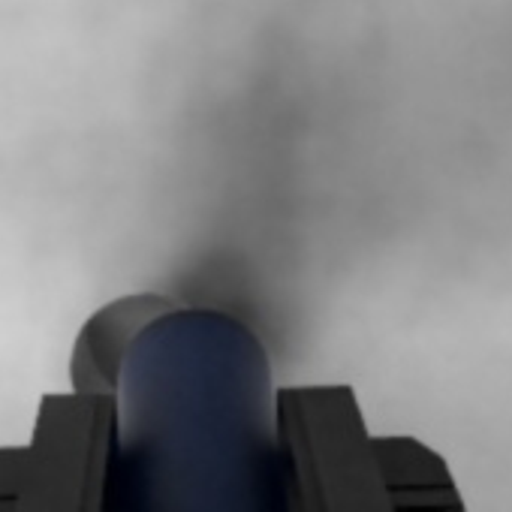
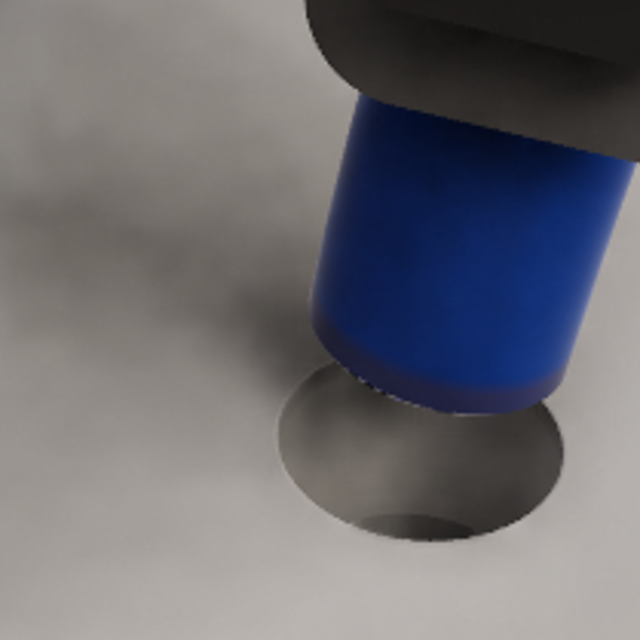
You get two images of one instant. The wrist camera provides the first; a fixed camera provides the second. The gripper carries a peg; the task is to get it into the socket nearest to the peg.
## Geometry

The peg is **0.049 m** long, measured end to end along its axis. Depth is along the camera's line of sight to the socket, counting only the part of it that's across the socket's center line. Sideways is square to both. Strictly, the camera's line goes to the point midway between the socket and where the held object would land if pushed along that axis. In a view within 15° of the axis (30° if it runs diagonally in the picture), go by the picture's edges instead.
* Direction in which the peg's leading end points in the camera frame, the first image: [0.02, -0.21, 0.98]
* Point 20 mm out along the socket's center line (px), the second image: [452, 126]
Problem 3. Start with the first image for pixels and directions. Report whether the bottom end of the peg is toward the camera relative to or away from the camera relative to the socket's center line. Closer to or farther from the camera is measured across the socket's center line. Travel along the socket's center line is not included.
Toward
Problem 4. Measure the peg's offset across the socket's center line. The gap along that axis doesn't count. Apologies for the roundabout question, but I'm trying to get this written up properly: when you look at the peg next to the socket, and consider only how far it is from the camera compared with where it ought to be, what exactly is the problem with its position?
It's too close to the camera
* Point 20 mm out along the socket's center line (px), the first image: [129, 434]
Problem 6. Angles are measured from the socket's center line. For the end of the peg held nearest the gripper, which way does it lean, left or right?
right
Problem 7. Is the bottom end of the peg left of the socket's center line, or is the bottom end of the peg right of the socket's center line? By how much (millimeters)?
5.1 mm right
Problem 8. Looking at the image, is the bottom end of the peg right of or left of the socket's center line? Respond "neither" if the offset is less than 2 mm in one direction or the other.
Right
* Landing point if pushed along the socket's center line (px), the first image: [196, 368]
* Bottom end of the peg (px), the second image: [437, 335]
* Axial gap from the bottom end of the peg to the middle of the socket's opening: 3.3 mm
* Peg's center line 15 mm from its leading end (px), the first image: [197, 447]
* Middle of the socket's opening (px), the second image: [420, 436]
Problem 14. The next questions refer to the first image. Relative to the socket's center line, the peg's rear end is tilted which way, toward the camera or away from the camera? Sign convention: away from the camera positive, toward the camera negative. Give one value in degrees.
7
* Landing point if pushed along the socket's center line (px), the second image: [433, 380]
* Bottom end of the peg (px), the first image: [194, 378]
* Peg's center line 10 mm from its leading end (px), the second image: [479, 188]
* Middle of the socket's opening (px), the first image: [147, 370]
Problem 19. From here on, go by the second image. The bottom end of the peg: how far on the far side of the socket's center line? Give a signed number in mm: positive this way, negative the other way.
5.3
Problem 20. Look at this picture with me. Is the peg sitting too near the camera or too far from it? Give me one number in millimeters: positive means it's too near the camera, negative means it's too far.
-5.3 mm
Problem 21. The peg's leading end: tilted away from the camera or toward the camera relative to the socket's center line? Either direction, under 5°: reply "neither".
neither
